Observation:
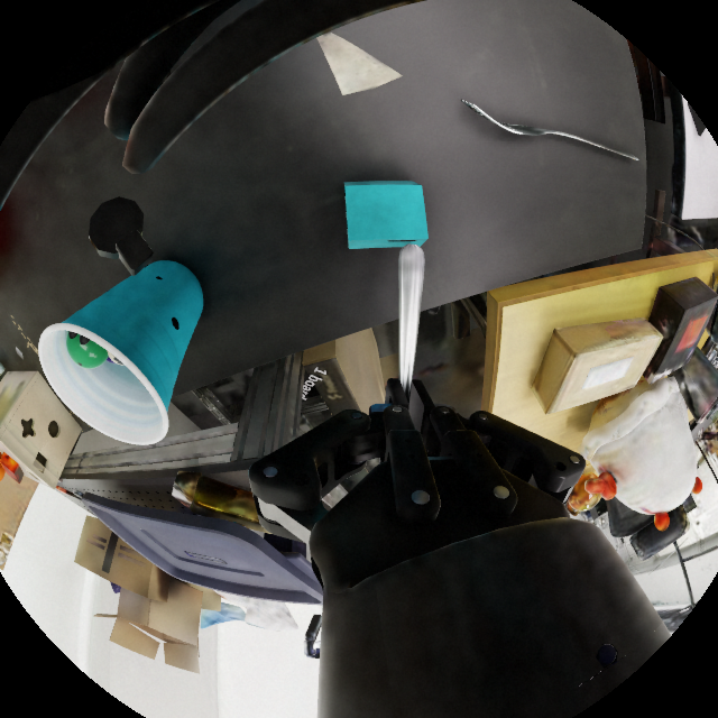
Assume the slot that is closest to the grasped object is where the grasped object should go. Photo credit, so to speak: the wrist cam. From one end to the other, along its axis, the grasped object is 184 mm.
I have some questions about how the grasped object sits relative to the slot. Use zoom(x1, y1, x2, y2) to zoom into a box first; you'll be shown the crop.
zoom(360, 210, 480, 330)
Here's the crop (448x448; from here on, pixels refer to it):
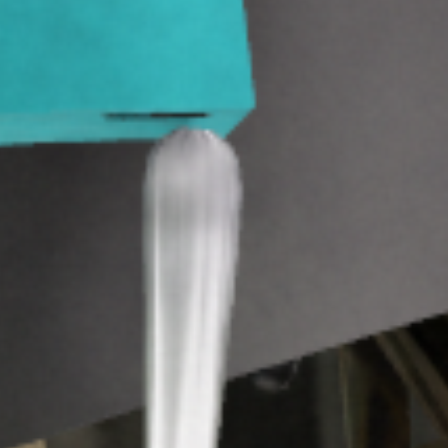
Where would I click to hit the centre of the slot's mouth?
[154, 116]
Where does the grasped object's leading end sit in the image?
[194, 129]
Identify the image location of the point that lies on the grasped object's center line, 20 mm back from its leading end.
[191, 256]
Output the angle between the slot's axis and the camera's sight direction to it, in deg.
75
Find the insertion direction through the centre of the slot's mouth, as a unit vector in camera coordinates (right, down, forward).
[-0.07, -0.99, -0.13]
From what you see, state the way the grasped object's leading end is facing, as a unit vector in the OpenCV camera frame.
[0.03, -0.99, -0.17]
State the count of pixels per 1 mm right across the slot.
6.5
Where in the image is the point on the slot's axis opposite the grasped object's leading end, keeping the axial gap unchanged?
[155, 131]
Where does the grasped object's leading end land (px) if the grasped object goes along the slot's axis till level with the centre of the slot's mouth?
[192, 113]
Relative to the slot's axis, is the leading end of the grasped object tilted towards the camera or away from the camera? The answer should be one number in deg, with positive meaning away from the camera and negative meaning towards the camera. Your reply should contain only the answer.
-1
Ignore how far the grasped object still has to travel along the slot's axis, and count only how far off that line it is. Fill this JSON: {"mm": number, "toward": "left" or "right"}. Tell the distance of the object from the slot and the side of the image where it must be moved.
{"mm": 6.0, "toward": "left"}
